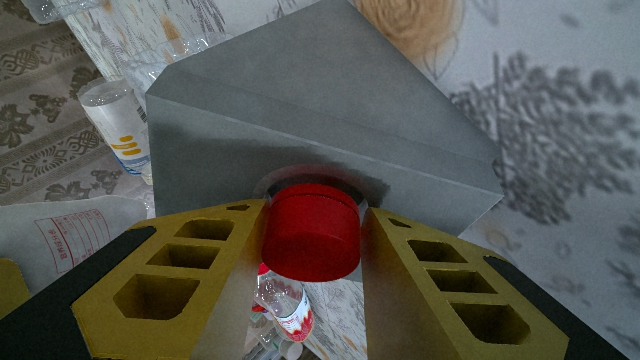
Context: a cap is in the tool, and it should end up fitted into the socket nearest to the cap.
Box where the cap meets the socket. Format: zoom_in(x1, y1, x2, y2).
zoom_in(220, 100, 400, 280)
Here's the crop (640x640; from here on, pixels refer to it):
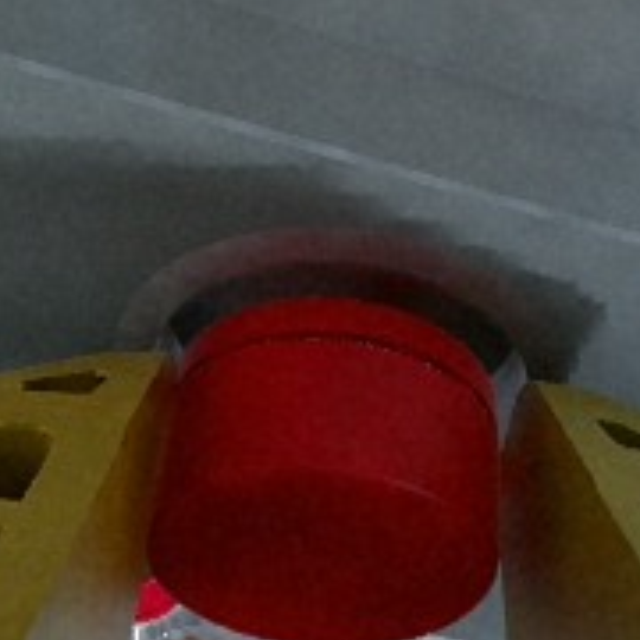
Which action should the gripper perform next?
It's lined up and straight, so slide it straight in.
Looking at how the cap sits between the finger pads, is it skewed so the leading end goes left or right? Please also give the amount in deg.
Right, 2°
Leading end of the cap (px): (332, 405)
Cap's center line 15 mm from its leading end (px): (318, 552)
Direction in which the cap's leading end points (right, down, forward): [0.06, -0.73, 0.68]
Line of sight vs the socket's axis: 52°
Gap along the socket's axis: 1.2 mm
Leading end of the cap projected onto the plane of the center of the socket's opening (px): (333, 395)
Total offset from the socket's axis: 0.2 mm
